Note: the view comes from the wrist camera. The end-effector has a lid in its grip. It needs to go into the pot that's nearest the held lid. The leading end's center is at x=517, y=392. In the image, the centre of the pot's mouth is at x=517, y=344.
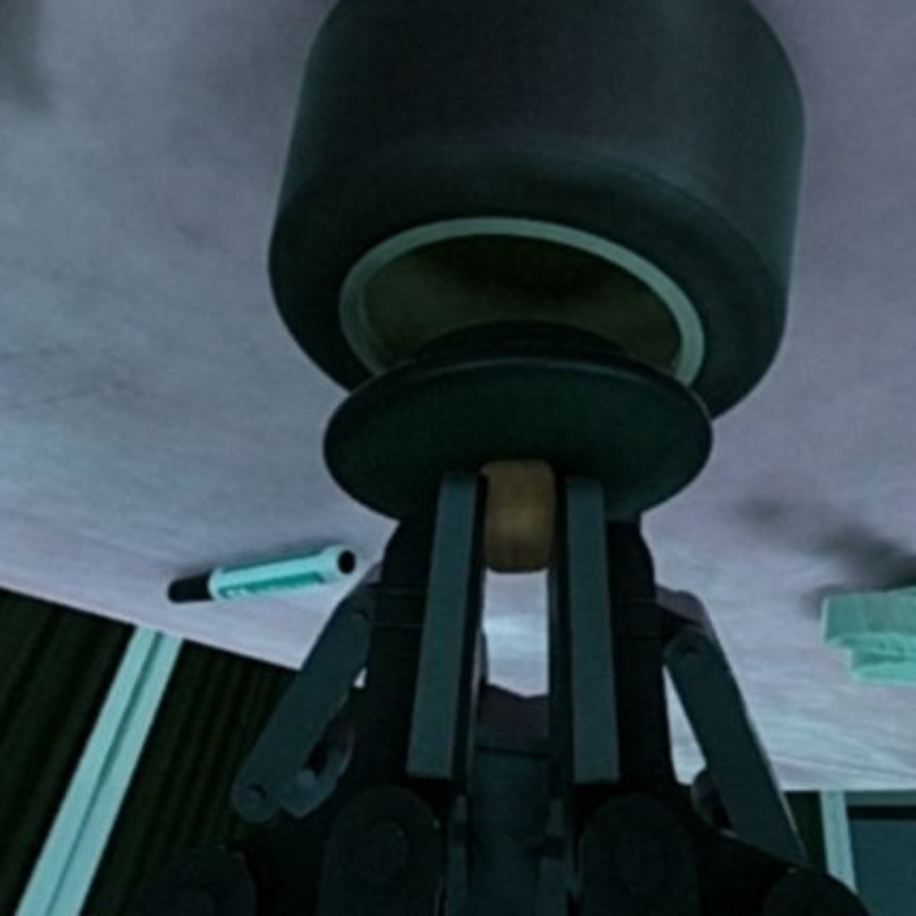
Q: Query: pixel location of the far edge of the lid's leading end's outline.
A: x=508, y=450

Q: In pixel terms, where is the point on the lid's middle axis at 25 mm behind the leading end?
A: x=521, y=539

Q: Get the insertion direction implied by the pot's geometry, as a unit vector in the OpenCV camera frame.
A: [0.12, -0.76, 0.64]

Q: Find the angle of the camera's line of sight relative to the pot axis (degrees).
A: 56°

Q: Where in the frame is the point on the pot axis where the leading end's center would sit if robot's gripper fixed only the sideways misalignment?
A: x=513, y=372

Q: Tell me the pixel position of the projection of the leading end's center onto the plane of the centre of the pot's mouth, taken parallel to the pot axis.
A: x=521, y=365

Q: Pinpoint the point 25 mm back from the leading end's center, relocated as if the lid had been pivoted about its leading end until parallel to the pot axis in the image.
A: x=496, y=538

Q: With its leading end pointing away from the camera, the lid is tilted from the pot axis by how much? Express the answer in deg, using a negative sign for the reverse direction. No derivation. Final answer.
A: +1

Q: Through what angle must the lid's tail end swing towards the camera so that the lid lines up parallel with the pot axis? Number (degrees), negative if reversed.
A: -1

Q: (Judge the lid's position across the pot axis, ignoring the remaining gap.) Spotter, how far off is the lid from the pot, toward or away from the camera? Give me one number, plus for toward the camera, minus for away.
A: -6.0 mm

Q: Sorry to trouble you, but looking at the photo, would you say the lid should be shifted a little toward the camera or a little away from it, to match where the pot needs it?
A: toward

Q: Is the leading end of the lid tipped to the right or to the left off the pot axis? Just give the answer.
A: Left
